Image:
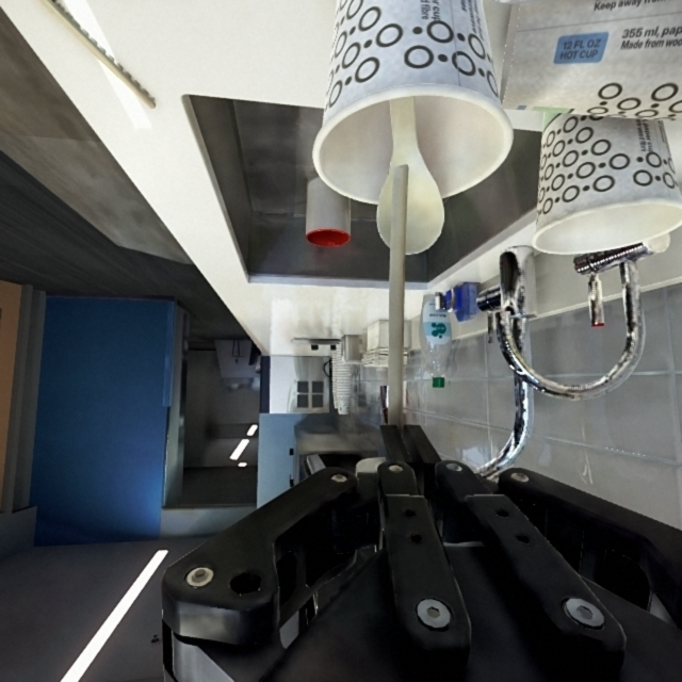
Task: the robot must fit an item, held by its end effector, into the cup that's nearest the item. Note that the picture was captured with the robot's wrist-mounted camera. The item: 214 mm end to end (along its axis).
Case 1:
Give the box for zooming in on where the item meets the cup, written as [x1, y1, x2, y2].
[180, 0, 560, 380]
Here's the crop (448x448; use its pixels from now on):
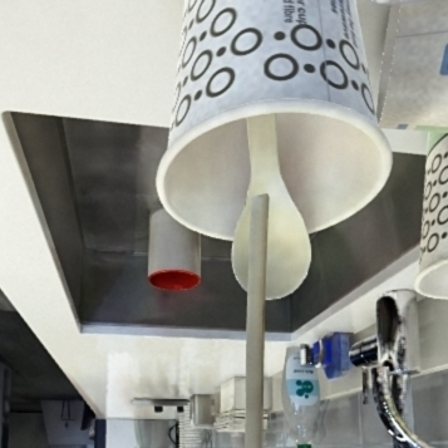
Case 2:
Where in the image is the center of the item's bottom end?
(260, 197)
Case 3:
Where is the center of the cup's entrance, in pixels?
(268, 190)
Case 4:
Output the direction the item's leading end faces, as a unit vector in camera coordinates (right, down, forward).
[0.02, -1.00, 0.10]
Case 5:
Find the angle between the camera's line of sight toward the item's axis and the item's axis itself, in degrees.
60
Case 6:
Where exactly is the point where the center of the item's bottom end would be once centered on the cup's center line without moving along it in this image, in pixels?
(268, 195)
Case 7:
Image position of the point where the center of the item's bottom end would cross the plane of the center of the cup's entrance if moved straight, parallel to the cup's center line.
(260, 191)
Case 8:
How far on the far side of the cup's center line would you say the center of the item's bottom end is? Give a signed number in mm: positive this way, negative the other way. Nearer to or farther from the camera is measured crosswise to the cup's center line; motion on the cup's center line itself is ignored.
0.3
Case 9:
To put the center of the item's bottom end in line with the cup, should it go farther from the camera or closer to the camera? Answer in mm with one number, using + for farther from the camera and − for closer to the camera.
-0.3
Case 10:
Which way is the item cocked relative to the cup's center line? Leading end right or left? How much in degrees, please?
1 deg right
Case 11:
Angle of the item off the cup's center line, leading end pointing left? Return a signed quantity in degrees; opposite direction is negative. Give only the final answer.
-1
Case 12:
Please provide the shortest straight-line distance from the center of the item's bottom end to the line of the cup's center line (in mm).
3.4
